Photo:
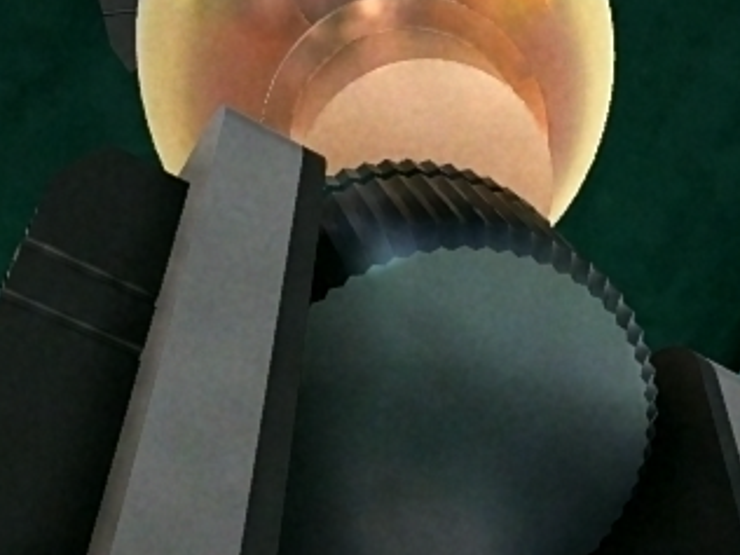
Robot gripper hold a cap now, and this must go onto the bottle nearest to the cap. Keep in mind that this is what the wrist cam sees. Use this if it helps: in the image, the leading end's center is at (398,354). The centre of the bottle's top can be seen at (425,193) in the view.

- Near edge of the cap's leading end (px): (337,169)
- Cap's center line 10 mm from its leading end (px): (426,407)
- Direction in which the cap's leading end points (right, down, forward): [-0.22, -0.40, 0.89]
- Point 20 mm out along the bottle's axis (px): (456,272)
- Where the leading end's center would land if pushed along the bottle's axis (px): (371,239)

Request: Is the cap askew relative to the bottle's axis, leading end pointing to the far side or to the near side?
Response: Far side

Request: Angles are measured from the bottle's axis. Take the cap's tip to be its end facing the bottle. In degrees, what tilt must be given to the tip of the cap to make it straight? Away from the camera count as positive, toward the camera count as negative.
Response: -2.7°

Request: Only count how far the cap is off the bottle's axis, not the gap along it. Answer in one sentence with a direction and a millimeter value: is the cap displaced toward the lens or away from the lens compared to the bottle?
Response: It is displaced 2.8 mm away from the lens.

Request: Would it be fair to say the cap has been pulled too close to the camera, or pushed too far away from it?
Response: pushed

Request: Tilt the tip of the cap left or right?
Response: Right

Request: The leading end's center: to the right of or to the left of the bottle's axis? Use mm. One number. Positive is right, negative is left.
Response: -6.1

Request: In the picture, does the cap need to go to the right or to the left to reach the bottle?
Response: It needs to go to the right.
